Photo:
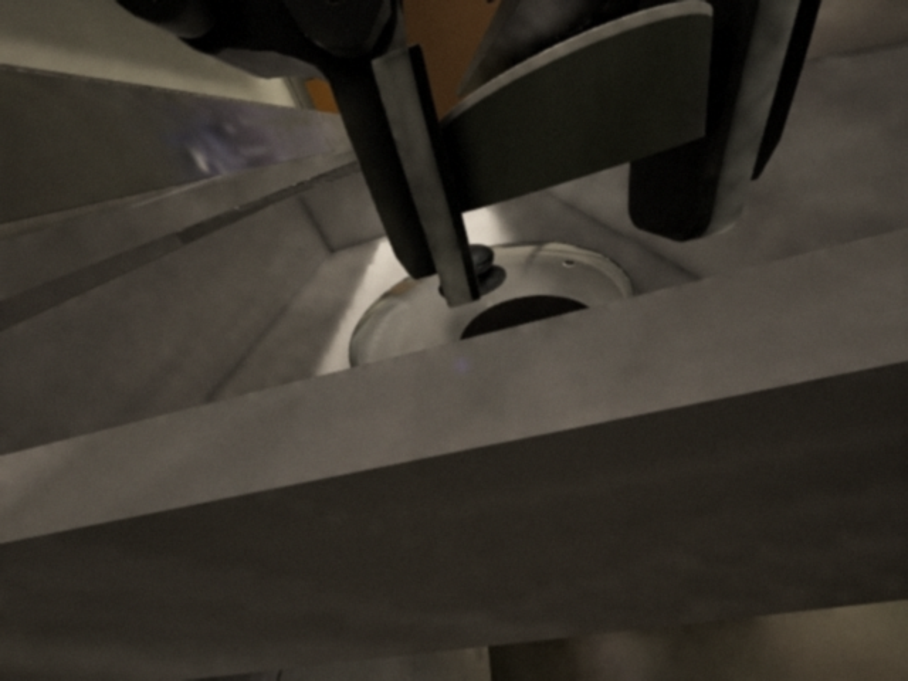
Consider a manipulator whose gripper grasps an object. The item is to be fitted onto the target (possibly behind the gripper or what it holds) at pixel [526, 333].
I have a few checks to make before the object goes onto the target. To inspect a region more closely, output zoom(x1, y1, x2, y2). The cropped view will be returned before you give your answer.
zoom(410, 70, 870, 530)
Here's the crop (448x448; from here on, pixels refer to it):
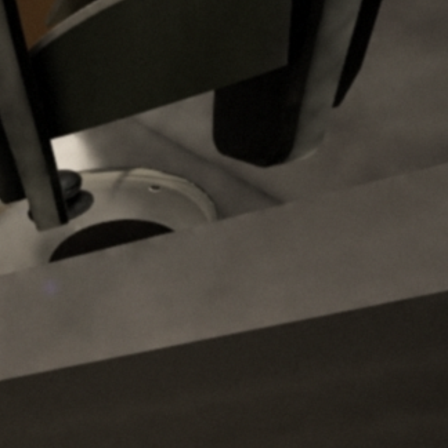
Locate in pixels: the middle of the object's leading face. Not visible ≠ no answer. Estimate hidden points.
(144, 108)
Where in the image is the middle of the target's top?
(113, 256)
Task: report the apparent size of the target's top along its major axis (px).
146
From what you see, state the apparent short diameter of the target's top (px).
89
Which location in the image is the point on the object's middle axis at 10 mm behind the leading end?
(136, 45)
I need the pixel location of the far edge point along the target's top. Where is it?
(113, 219)
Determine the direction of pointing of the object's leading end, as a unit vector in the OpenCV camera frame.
[0.28, 0.86, 0.41]
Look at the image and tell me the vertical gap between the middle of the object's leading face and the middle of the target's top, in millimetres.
37.6
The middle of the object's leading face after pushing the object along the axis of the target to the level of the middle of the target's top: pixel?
(150, 260)
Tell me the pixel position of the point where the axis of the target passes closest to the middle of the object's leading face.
(93, 117)
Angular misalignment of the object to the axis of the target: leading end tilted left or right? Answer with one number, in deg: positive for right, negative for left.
3.6
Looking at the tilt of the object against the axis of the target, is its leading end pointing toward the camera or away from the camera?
toward
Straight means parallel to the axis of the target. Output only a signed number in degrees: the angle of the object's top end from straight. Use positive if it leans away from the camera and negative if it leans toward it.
11.4
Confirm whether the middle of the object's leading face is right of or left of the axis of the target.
right
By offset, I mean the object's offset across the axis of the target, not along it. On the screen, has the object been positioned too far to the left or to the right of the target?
It has been positioned too far to the right.
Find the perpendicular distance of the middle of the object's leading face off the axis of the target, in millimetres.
10.2
